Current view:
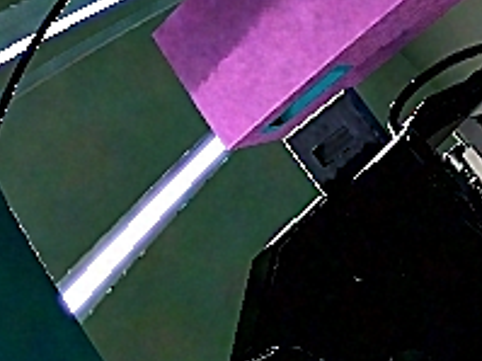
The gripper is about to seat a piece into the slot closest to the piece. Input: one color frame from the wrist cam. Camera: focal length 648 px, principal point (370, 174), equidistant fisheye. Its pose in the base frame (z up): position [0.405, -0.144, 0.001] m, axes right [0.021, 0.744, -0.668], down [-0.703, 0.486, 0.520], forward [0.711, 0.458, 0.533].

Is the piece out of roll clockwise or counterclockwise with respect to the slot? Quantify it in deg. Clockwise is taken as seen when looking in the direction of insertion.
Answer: clockwise, 0.1°
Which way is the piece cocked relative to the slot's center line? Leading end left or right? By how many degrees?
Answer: left, 2.1°
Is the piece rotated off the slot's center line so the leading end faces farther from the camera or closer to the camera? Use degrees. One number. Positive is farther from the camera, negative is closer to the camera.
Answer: -6.6
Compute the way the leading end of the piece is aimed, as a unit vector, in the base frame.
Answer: [0.52, -0.85, -0.03]
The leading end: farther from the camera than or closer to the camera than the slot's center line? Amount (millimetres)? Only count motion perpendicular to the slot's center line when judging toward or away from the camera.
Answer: Hard to tell from this view: probably between 6.0 mm closer and 4.0 mm farther. I'd look again from closer, or from another side.
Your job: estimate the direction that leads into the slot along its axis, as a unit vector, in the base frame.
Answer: [0.62, -0.79, 0.00]
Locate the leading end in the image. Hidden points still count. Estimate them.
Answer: (316, 112)
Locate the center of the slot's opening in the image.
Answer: (306, 99)
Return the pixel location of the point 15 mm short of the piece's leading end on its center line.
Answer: (357, 167)
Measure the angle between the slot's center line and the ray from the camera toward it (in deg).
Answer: 76.8°
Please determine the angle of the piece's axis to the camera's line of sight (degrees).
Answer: 85.0°
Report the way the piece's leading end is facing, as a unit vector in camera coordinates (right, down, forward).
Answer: [-0.60, -0.80, -0.04]
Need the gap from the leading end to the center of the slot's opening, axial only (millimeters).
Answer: 4.9 mm
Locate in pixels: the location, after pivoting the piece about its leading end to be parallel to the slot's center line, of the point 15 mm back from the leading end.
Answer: (355, 168)
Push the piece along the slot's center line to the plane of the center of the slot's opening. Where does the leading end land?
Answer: (304, 95)
